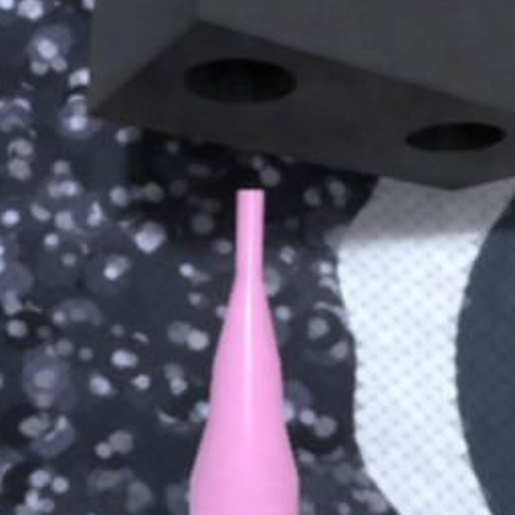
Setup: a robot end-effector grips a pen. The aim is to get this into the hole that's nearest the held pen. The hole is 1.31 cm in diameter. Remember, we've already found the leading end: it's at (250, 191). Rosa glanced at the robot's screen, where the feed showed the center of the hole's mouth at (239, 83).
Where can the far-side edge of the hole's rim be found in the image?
(239, 104)
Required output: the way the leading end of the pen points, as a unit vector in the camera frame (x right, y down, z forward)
[0.02, -1.00, 0.05]
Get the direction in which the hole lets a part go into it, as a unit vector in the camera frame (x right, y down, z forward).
[0.04, -0.99, 0.15]
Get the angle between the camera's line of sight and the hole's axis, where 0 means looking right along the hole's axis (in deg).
68 deg
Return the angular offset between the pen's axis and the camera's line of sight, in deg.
83 deg
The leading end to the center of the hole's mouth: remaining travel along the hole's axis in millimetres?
13.3 mm
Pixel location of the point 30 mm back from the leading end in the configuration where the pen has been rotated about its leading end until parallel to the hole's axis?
(240, 486)
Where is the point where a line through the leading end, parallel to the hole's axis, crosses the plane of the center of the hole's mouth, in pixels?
(254, 72)
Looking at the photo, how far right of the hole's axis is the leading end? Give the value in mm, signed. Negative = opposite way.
+1.7
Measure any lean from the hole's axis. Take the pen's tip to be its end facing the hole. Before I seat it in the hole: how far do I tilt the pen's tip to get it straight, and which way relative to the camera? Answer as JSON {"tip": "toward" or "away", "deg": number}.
{"tip": "away", "deg": 6}
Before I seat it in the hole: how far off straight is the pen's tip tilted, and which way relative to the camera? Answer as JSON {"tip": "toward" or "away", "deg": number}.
{"tip": "toward", "deg": 6}
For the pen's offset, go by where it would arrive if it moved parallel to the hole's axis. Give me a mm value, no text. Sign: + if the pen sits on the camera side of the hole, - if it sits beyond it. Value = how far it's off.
3.1
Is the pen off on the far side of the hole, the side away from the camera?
No
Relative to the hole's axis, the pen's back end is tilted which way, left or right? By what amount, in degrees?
Right, 1 deg
